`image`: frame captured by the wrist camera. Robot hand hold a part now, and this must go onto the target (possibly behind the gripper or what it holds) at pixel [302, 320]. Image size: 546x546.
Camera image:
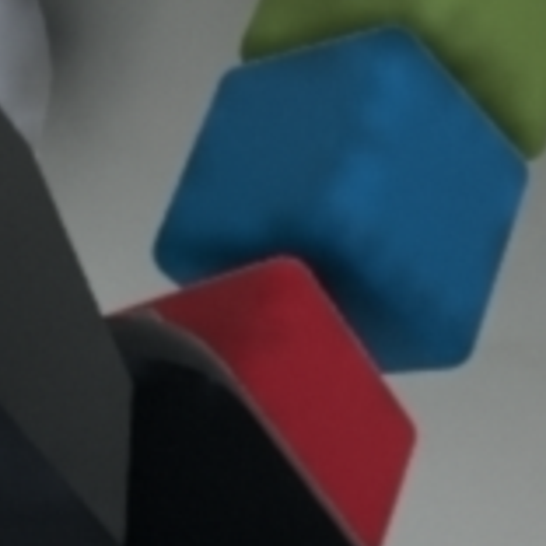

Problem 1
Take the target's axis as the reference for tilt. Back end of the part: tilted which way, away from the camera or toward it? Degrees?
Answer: Toward the camera, 18.7°

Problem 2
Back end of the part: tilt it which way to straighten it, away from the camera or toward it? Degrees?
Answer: Away from the camera, 18.7°

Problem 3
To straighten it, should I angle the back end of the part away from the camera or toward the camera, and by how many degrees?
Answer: Away from the camera, 18.7 degrees

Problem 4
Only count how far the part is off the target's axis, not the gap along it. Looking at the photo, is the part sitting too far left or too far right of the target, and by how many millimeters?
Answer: Too far left, 3 mm

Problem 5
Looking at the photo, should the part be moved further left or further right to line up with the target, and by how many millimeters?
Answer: Further right, 3 mm

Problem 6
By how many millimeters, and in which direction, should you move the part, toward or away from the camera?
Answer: 5 mm away from the camera

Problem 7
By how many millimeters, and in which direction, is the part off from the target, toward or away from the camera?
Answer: 5 mm toward the camera

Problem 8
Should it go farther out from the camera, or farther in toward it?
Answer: Farther out from the camera, 5 mm.
